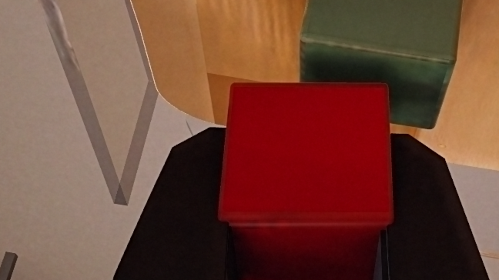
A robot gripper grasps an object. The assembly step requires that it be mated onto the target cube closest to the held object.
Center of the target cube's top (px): [371, 88]
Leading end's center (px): [310, 125]
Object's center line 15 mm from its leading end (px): [309, 193]
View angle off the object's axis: 56°
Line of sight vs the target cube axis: 62°
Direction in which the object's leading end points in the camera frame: [-0.01, -0.81, 0.59]
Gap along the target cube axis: 10.3 mm
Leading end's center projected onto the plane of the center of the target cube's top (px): [319, 79]
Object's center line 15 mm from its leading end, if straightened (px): [296, 197]

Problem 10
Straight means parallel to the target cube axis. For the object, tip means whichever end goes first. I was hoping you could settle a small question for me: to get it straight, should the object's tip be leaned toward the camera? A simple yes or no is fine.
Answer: Yes

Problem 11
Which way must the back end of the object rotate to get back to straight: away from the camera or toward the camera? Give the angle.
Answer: Away from the camera, 9°

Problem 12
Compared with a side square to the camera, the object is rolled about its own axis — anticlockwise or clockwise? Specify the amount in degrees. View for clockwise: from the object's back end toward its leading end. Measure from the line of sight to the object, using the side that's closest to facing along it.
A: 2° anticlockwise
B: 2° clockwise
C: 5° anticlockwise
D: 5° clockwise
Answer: A

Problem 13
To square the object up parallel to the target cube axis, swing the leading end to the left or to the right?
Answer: Right

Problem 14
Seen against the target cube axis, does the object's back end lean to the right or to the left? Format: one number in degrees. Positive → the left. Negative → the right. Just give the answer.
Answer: -8

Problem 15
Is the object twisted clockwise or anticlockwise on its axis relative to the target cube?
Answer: Anticlockwise

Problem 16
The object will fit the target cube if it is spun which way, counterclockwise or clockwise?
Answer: clockwise
